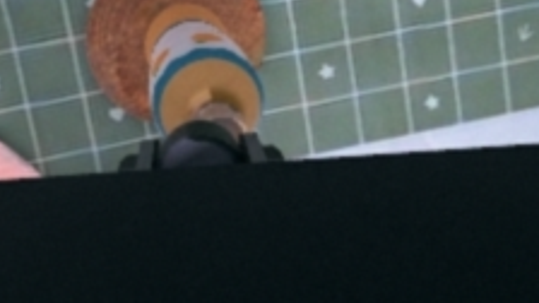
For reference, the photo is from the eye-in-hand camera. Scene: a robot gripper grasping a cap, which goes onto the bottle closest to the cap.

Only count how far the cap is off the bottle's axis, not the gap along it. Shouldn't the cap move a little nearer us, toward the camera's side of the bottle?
No
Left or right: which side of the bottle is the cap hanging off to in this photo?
left
